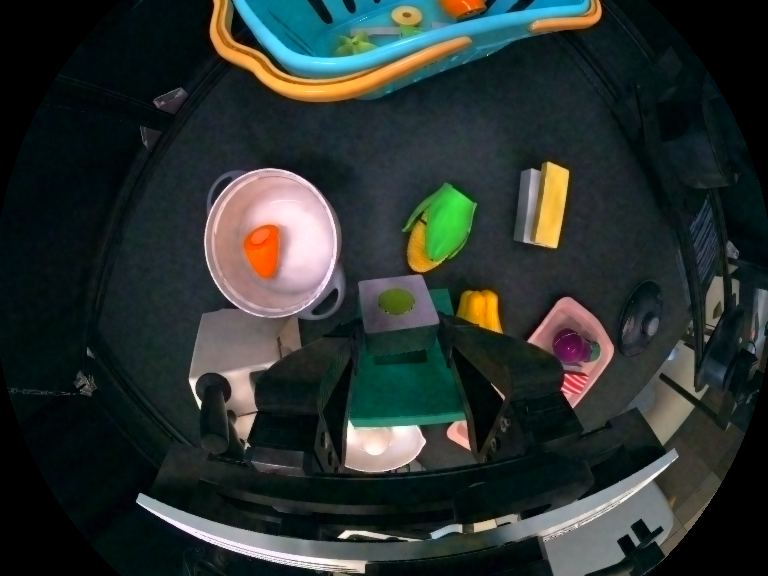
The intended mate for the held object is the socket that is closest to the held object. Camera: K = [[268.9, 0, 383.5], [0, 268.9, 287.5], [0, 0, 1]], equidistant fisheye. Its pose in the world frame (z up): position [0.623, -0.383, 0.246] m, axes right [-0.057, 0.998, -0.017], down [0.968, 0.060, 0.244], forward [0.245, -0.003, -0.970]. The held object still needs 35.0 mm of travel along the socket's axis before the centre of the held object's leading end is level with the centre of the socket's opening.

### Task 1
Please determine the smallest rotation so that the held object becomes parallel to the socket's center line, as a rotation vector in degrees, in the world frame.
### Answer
[2, -1, 4]
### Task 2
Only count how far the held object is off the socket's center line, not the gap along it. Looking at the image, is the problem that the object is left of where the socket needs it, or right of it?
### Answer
It's left of it.
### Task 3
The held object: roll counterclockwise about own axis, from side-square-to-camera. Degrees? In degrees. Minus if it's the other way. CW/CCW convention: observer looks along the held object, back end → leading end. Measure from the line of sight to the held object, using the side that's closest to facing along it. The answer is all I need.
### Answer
12
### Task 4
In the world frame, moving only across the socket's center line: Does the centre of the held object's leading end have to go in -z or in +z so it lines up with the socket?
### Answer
-z
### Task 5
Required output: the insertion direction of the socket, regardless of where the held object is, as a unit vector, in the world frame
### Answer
[0.87, 0.13, -0.48]
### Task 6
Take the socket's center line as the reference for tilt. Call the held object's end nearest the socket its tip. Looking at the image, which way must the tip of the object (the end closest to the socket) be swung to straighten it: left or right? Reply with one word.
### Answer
right
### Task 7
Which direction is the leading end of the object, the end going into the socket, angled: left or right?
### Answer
left
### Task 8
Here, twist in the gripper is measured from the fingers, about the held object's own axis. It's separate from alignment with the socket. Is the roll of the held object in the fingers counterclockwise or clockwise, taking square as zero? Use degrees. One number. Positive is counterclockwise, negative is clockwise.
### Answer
7
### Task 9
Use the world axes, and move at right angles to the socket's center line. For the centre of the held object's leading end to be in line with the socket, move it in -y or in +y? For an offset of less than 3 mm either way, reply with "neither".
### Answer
neither
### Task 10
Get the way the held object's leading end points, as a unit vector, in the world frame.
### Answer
[0.87, 0.06, -0.49]
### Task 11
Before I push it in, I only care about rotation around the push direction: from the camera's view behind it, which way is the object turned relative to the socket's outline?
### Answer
Counterclockwise
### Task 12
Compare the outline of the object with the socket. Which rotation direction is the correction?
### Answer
Clockwise
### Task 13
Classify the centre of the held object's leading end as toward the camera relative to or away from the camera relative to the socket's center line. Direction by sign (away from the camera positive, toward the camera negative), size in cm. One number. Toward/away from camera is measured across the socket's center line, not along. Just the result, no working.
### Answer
-1.48
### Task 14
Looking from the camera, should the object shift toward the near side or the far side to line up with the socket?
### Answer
Far side
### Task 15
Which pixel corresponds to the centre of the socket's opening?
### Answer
(400, 341)
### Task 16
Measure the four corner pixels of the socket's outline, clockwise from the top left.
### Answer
(374, 322), (423, 319), (429, 362), (373, 365)
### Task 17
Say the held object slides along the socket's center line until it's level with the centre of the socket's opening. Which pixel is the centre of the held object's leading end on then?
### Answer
(398, 359)
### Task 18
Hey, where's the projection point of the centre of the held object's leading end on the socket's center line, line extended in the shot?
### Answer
(397, 307)
